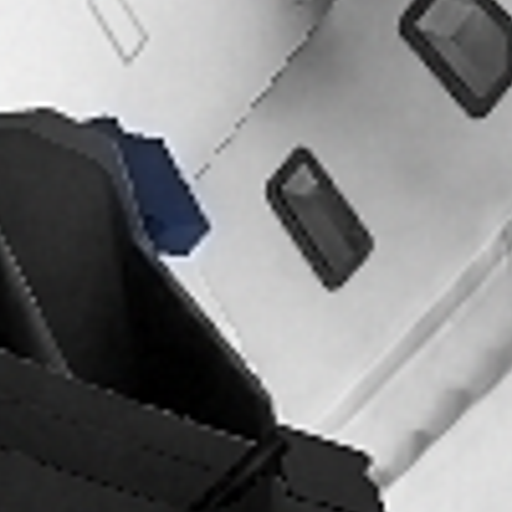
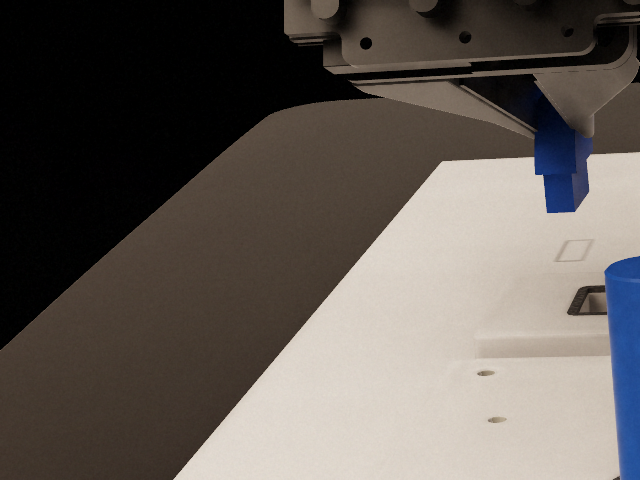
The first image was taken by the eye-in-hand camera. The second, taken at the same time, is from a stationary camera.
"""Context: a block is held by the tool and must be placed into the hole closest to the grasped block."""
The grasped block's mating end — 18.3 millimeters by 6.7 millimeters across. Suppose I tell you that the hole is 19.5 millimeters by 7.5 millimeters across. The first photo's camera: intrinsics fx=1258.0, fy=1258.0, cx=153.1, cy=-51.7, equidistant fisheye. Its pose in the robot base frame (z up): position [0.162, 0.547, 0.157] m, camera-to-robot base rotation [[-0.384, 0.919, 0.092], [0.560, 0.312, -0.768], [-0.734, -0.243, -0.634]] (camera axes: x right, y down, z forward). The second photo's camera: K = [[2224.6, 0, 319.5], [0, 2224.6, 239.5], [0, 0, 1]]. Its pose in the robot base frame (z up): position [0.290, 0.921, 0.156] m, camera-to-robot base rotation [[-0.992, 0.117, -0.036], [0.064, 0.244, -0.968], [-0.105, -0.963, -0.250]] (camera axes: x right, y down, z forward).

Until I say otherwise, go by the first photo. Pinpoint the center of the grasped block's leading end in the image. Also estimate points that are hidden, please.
(173, 196)
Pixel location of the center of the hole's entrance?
(316, 217)
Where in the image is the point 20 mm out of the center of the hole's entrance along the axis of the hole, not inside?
(228, 204)
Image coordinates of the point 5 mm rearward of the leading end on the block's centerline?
(149, 193)
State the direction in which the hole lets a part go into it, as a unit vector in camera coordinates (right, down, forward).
[0.73, 0.24, 0.63]
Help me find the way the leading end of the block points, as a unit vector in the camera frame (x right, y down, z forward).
[0.73, 0.23, 0.64]
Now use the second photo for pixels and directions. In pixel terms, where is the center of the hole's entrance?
(597, 299)
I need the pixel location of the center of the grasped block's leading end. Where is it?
(568, 202)
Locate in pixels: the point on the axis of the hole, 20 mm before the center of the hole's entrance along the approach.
(591, 217)
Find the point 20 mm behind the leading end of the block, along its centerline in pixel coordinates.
(560, 119)
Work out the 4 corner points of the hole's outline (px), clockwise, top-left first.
(587, 288), (619, 287), (608, 311), (575, 312)
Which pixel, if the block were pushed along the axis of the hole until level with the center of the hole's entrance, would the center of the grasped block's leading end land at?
(575, 291)
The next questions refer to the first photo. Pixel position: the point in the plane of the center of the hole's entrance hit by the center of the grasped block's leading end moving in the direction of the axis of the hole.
(271, 211)
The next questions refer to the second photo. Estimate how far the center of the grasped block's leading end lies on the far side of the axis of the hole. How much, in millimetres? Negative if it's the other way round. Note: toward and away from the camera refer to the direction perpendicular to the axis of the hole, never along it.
8
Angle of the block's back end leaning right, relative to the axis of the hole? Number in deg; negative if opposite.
-1
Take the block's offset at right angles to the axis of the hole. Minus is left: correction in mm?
5 mm
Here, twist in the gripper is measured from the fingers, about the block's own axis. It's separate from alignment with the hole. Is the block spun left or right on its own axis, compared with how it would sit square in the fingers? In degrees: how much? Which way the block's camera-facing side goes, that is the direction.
Left, 1 degree
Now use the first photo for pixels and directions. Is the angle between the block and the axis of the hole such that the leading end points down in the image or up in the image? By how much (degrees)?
Up, 1 degree
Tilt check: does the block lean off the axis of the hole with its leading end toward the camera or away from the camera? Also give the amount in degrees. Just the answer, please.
0 degrees
